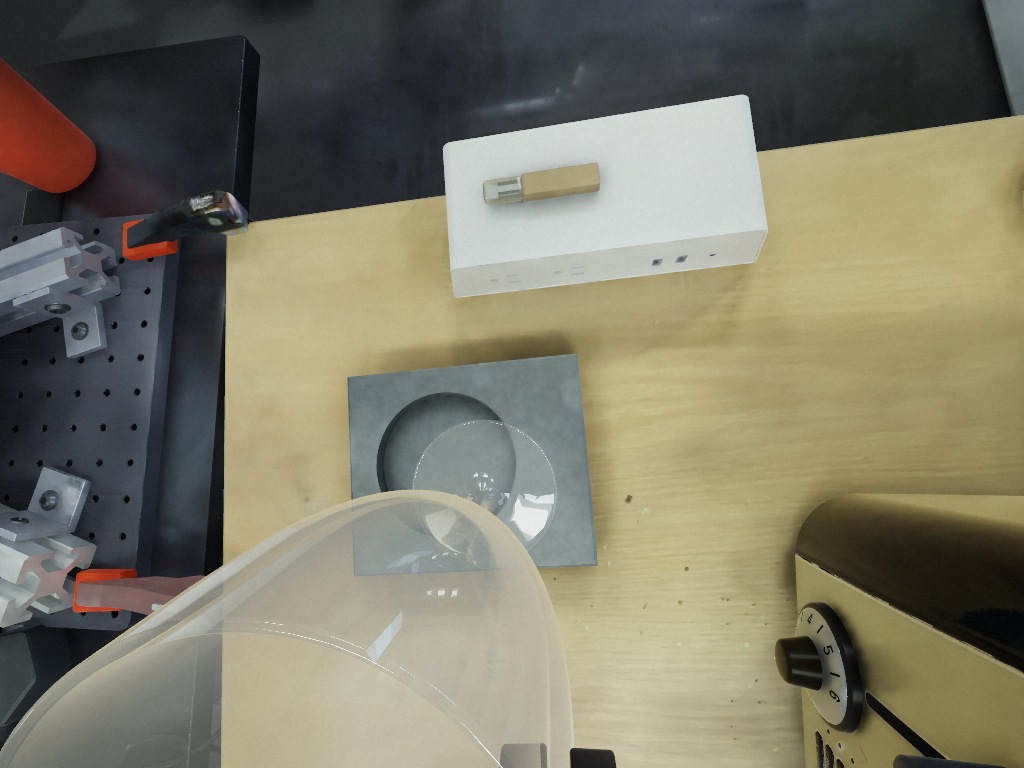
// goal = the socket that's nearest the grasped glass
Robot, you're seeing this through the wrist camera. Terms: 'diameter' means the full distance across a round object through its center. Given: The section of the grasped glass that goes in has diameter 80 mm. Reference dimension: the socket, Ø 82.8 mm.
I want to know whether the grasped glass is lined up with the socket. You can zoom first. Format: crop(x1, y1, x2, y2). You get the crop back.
crop(200, 148, 820, 768)
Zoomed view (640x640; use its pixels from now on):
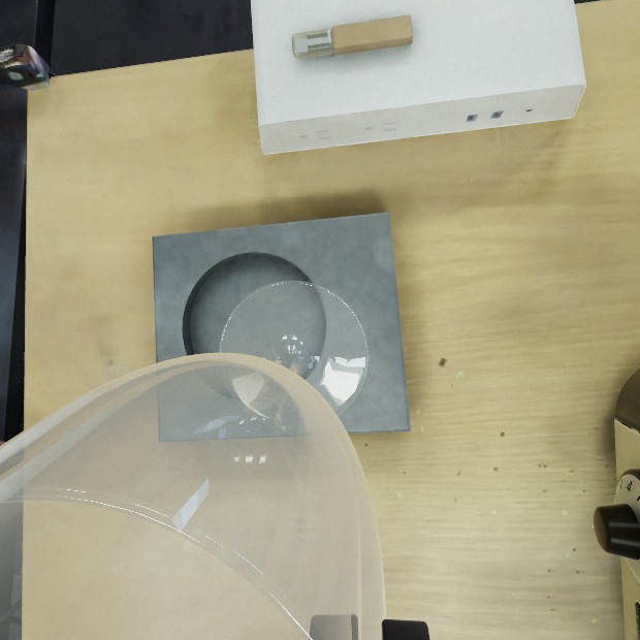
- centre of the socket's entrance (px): [252, 326]
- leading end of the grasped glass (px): [293, 355]
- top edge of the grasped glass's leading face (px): [292, 280]
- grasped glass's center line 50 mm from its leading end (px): [277, 385]
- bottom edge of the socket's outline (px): [251, 402]
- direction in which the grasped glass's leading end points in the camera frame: [0.08, -0.04, 1.00]
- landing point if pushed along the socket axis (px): [295, 353]
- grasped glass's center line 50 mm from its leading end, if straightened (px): [270, 366]
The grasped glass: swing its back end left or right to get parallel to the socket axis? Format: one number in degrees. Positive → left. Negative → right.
3
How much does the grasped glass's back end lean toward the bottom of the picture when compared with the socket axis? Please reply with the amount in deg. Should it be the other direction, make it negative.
9
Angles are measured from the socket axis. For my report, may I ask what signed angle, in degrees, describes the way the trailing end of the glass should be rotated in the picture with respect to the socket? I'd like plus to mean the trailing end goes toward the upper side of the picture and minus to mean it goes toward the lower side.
+9°
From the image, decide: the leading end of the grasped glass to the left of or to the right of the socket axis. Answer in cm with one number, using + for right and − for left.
2.46
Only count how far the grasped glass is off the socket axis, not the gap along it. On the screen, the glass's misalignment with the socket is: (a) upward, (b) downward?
(b) downward
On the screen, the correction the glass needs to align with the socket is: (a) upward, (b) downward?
(a) upward
